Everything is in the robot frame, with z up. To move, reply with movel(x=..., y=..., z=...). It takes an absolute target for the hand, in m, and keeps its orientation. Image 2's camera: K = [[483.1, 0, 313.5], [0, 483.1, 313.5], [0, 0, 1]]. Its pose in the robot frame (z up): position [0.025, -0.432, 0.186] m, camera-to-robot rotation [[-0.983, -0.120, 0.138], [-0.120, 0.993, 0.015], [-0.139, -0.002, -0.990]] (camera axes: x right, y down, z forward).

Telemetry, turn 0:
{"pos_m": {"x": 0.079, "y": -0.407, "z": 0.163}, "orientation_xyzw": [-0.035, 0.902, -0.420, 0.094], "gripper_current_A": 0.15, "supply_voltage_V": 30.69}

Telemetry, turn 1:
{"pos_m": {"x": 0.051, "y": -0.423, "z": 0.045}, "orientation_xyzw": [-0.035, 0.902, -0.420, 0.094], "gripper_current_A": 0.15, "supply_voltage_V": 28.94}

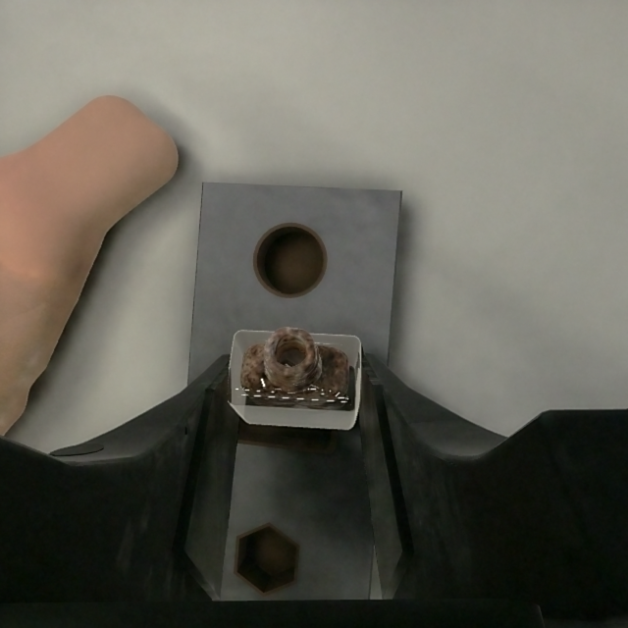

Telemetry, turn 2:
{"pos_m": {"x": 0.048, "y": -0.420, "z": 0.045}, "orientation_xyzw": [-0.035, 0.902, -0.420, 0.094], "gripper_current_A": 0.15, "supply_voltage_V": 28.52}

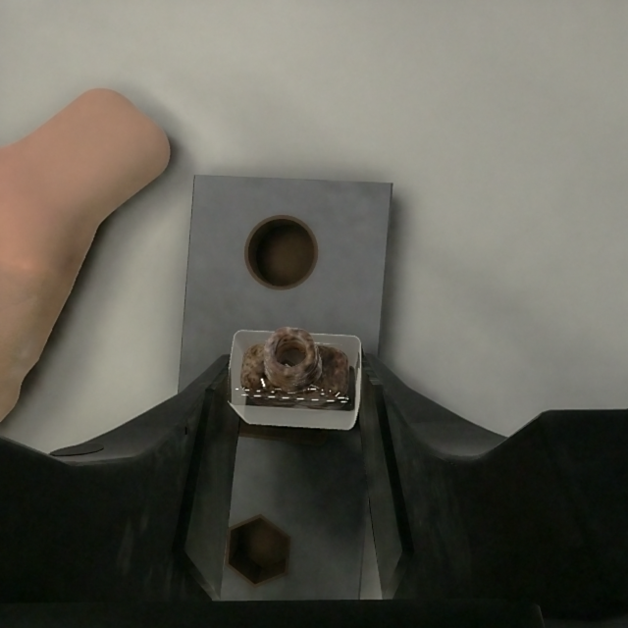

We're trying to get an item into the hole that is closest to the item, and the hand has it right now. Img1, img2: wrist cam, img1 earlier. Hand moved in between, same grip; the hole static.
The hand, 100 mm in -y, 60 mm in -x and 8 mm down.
movel(x=-0.012, y=-0.520, z=0.037)
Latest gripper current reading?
0.15 A
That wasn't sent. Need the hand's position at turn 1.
{"x": 0.051, "y": -0.423, "z": 0.045}
